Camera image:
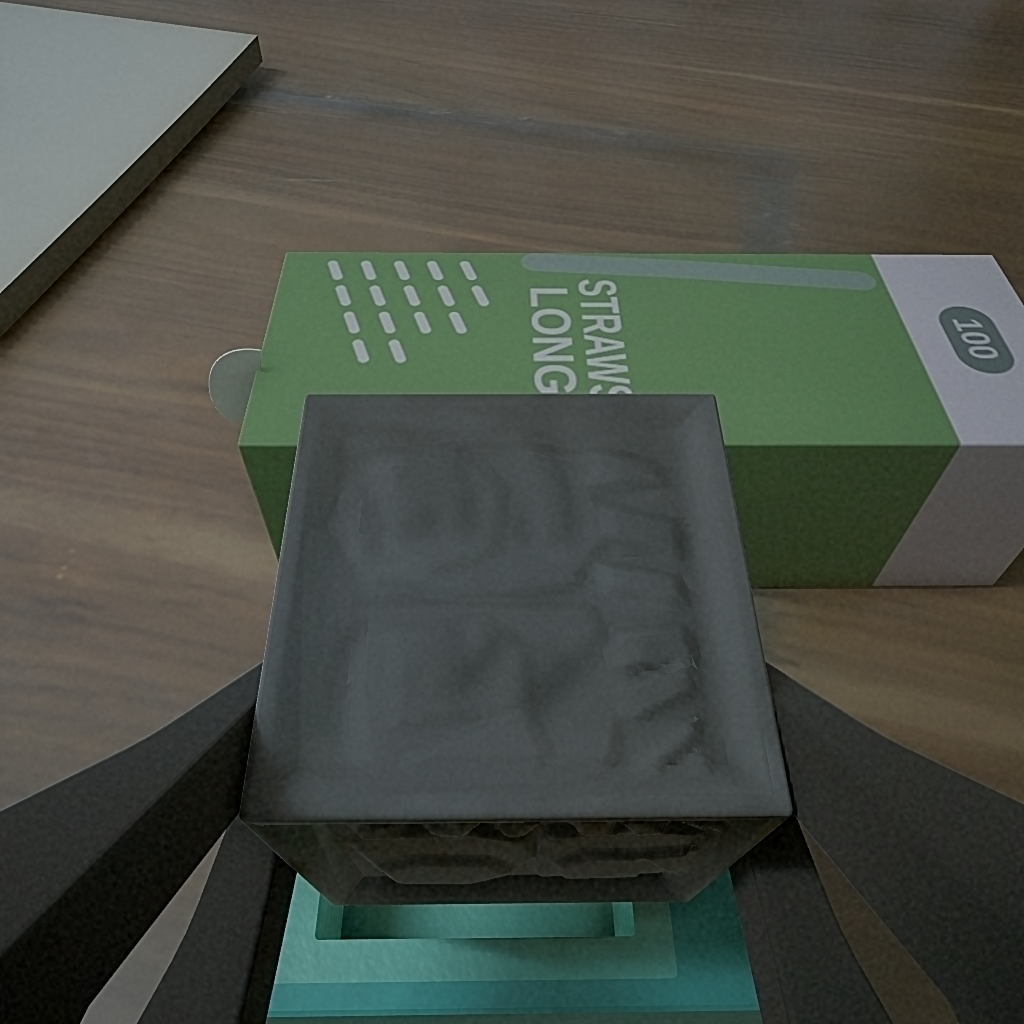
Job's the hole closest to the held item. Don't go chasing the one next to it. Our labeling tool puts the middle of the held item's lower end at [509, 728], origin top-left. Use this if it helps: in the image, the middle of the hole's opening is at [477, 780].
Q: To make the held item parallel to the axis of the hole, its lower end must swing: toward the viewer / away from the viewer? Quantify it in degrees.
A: Toward, 6°
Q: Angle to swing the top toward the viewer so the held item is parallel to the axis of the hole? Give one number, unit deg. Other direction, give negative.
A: -6
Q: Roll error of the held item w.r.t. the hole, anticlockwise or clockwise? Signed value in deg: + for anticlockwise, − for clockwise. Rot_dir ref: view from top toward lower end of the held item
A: 0
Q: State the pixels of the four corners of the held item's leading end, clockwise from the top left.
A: [361, 586], [653, 584], [690, 902], [331, 906]
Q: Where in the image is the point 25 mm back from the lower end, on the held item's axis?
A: [511, 670]
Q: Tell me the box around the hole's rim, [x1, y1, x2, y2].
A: [314, 652, 635, 940]
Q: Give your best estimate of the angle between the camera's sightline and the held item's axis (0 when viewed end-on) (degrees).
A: 19°
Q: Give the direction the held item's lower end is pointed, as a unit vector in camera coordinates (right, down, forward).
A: [-0.01, 0.54, 0.84]
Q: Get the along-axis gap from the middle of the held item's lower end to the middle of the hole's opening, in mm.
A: 24.4 mm
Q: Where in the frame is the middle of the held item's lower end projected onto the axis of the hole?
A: [474, 725]
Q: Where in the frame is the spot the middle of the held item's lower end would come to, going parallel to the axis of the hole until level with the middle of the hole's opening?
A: [507, 782]
